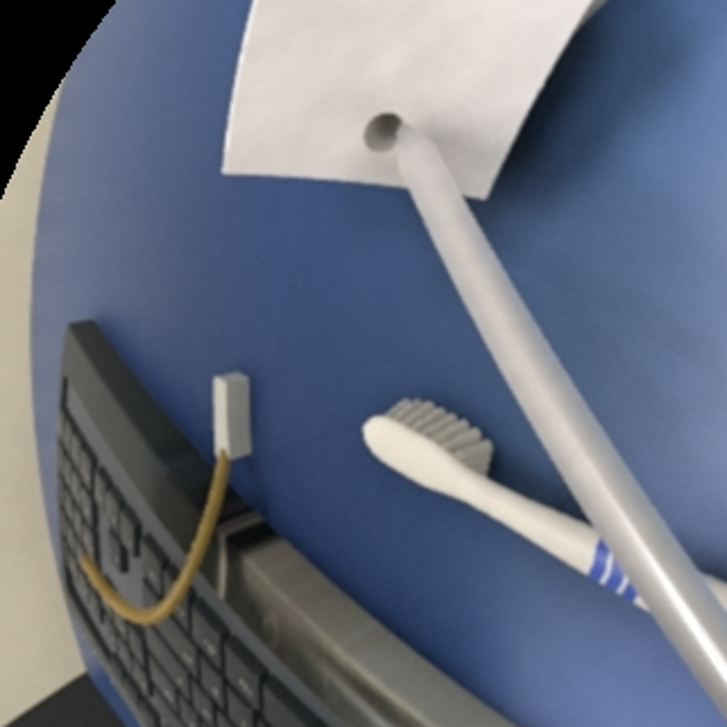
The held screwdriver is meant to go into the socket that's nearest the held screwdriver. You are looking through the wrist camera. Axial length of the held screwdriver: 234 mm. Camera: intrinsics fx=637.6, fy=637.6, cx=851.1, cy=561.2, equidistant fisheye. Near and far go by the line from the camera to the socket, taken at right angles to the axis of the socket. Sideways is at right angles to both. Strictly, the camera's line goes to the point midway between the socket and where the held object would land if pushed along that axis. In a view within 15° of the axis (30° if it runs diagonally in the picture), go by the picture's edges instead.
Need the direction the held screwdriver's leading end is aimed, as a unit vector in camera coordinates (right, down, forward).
[-0.61, -0.79, 0.06]

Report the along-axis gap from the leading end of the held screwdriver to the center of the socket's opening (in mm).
1.5 mm

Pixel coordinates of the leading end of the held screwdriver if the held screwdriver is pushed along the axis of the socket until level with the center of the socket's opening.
(403, 123)

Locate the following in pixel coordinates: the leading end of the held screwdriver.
(403, 128)

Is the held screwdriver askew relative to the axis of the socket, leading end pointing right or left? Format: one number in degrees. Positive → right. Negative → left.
-18

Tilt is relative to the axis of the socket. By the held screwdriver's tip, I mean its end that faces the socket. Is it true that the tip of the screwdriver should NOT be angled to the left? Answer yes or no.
yes

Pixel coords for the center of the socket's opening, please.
(383, 132)

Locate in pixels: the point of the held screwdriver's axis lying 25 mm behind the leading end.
(447, 211)
